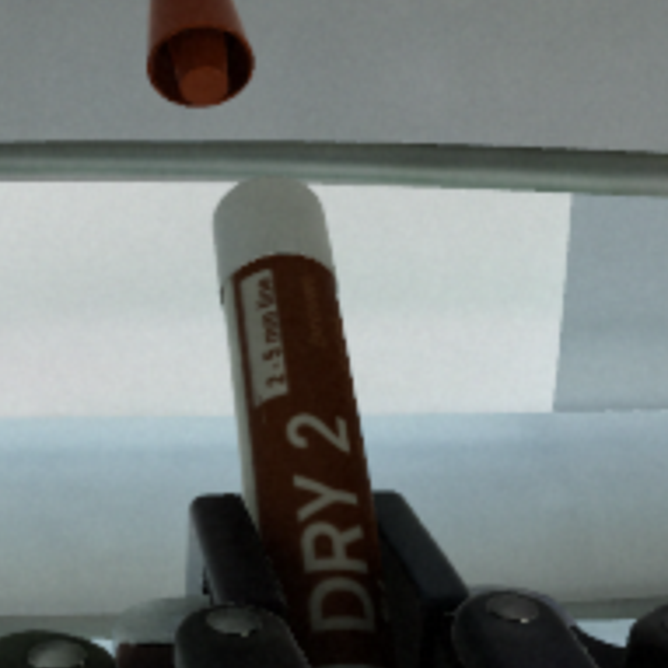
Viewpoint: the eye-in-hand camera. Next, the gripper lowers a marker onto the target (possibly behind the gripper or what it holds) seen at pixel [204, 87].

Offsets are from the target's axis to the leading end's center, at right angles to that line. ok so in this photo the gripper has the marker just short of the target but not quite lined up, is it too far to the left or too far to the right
too far to the right

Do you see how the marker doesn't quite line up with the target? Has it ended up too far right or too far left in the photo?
It's ended up too far right.

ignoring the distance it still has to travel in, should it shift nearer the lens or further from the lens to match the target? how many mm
nearer the lens, 3.8 mm
